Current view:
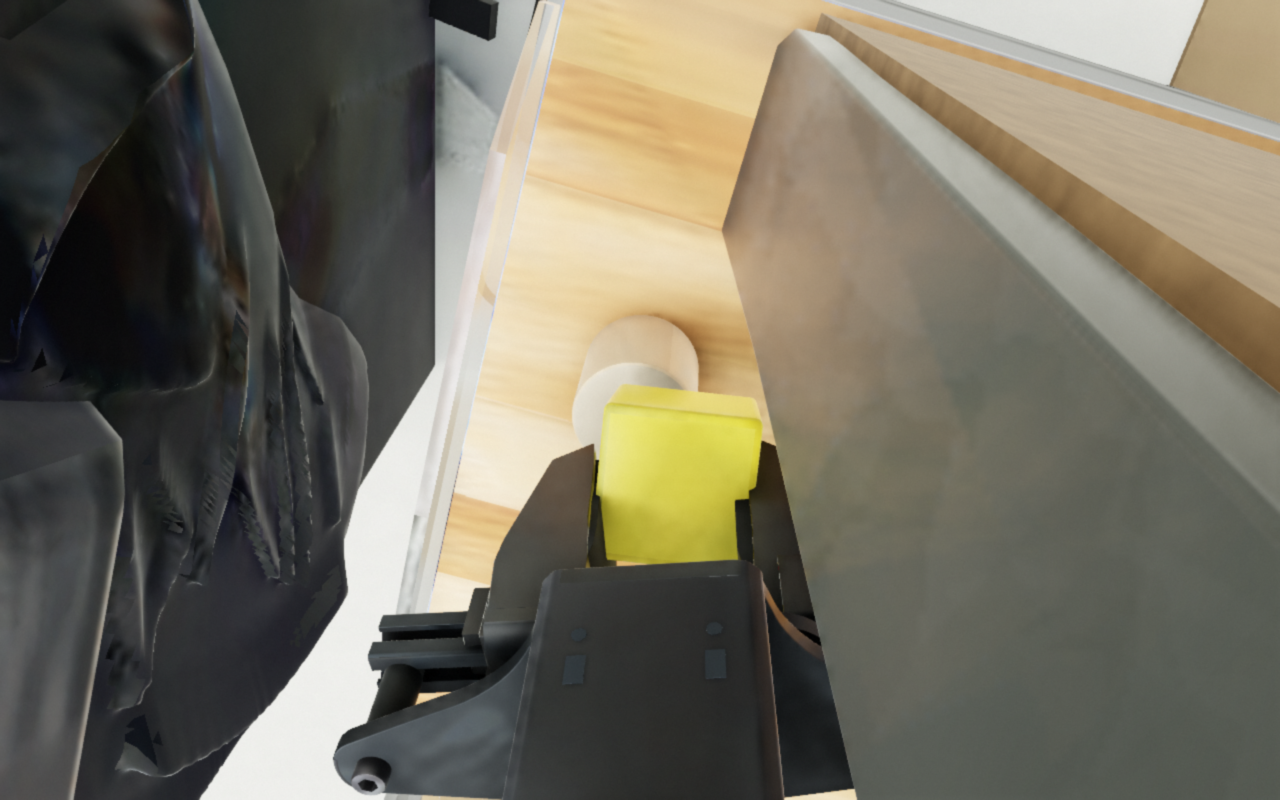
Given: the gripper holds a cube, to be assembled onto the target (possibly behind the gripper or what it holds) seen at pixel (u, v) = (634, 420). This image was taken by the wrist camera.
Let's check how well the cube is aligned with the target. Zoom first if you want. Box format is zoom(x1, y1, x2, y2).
zoom(450, 290, 880, 720)
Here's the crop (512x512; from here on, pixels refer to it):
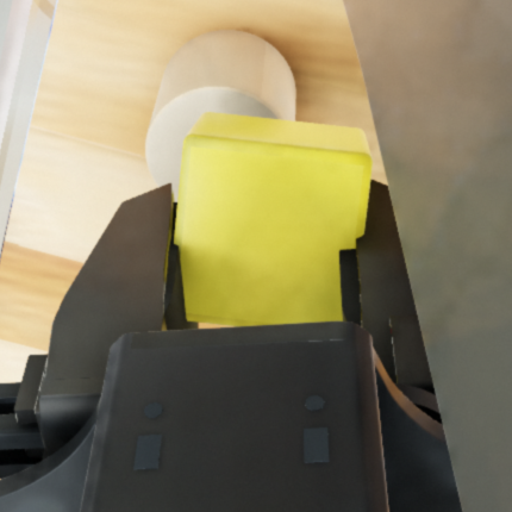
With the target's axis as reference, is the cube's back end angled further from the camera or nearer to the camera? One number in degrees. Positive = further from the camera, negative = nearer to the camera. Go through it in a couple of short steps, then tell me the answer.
If it were straight, the cube would be seen about 30° from end-on
It's seen about 13° from end-on
Its back end leans 30 - 13 = 17° nearer to the camera, so its leading end points further from the camera
Final answer: -17
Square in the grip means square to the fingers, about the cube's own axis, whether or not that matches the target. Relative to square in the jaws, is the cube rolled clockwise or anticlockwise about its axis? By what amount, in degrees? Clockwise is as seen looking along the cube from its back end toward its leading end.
10° clockwise
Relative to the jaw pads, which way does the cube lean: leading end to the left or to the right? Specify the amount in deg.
0°
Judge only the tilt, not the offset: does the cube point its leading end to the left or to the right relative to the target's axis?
right
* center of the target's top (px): (219, 155)
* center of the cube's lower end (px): (274, 200)
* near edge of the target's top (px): (225, 87)
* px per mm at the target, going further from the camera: 4.6
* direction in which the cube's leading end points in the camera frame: [0.08, -0.15, 0.98]
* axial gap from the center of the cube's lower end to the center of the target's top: 15.6 mm
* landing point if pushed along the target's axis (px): (276, 159)
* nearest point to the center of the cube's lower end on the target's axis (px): (213, 196)
